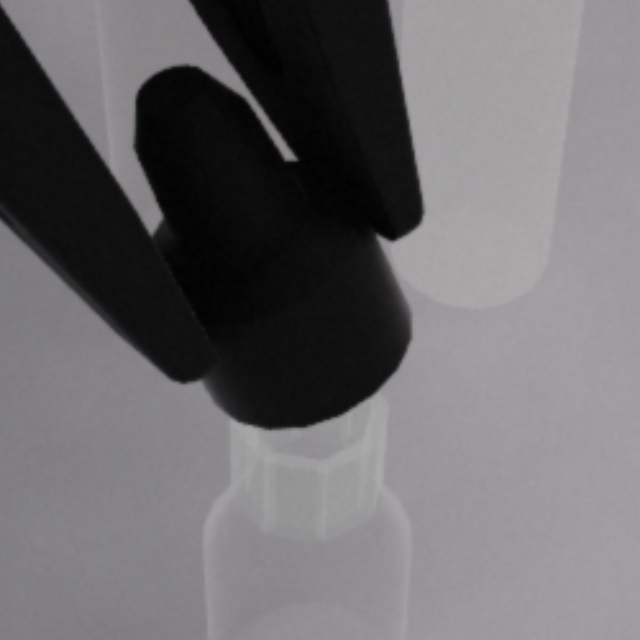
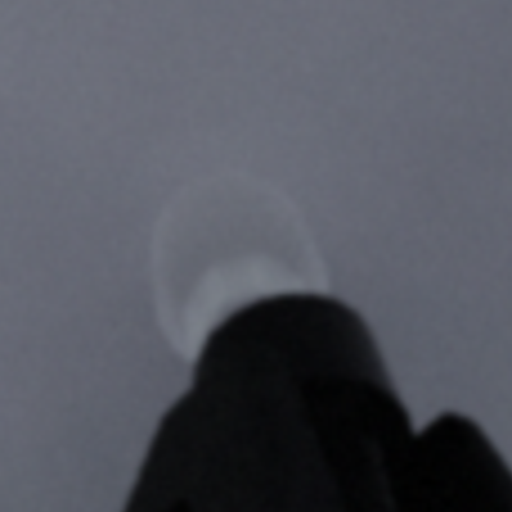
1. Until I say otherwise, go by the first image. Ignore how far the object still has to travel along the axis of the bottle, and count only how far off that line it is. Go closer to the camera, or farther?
Farther.
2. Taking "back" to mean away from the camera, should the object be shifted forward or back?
back
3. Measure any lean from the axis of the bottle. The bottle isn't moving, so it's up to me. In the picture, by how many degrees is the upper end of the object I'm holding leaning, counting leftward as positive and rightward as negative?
19°
